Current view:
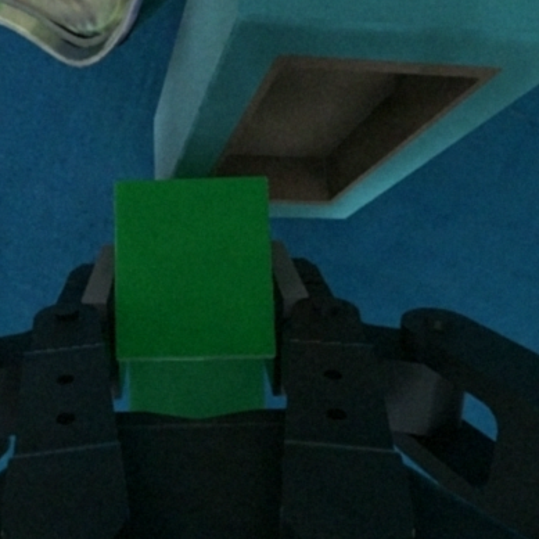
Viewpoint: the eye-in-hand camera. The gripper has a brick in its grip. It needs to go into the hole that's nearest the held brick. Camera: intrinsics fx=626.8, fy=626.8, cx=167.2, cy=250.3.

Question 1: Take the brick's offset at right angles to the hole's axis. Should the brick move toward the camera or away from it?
toward

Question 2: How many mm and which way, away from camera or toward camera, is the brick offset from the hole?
21.0 mm away from the camera.

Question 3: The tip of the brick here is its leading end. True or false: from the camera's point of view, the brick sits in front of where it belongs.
False

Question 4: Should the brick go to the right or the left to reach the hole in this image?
The right

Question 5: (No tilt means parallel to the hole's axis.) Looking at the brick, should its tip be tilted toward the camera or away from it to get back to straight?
away

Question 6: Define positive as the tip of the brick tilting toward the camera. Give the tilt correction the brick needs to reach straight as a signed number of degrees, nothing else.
-4.6

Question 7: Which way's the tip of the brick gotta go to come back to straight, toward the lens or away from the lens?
Away
